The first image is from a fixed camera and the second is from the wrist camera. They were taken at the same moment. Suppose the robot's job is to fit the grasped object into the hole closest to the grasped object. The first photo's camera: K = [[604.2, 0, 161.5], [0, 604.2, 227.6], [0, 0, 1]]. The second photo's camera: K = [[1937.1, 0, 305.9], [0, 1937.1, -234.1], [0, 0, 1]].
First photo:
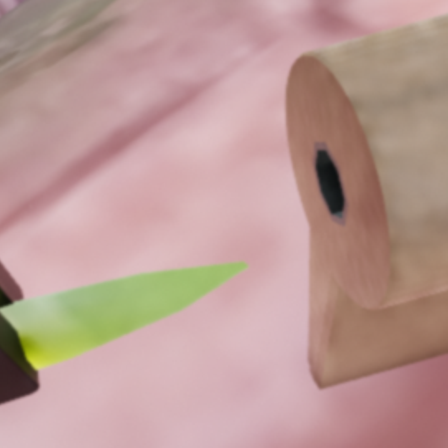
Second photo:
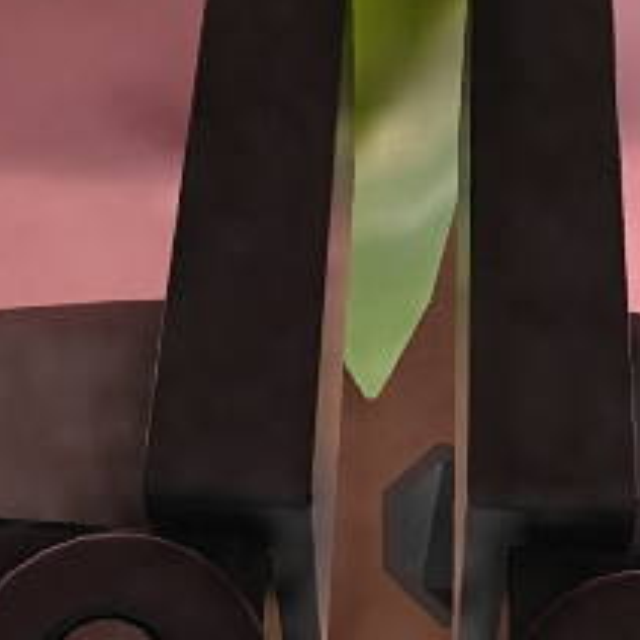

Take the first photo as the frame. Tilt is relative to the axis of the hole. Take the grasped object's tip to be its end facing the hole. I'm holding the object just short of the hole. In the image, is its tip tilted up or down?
Up
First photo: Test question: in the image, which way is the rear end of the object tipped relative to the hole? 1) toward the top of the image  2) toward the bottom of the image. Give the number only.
2
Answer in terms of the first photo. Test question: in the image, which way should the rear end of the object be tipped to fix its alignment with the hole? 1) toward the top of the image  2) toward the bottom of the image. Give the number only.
1
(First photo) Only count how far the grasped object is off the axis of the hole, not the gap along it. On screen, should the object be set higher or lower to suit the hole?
higher
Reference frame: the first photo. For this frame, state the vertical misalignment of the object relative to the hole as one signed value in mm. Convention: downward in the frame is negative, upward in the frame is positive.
-9.1 mm
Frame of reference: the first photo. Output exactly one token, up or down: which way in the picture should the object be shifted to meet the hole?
up
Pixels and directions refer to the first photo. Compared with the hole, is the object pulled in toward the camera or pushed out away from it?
Pulled in
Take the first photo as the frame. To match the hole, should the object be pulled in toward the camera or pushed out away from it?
Pushed out
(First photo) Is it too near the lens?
Yes
